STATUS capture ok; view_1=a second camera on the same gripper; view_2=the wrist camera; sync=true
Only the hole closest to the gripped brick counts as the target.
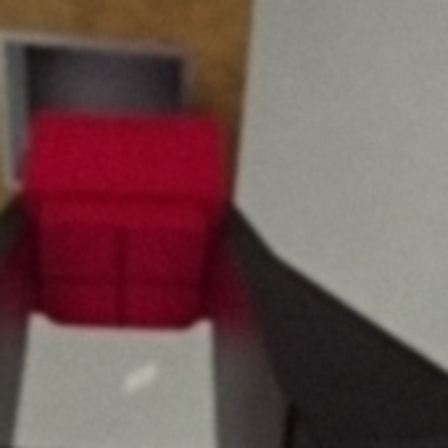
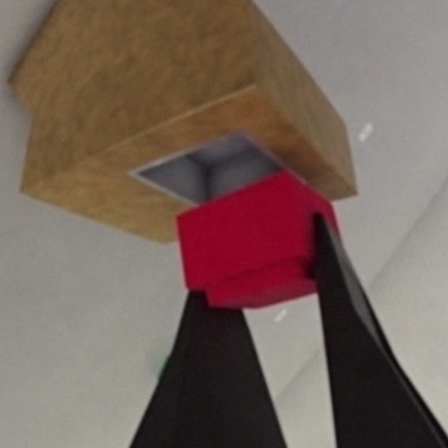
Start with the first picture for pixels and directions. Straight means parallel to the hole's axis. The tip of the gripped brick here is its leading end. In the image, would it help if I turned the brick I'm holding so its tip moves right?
Yes
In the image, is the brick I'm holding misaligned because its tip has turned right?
No
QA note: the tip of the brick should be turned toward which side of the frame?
Right
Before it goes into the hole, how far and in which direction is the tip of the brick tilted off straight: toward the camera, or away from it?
2.1° toward the camera
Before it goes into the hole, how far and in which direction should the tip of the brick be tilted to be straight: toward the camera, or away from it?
2.1° away from the camera
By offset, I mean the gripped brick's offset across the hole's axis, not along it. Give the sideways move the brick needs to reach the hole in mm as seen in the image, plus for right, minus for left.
-9 mm
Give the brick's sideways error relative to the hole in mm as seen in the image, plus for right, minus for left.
+9 mm
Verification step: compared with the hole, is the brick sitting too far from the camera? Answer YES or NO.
YES
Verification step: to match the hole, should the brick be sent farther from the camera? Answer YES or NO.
NO
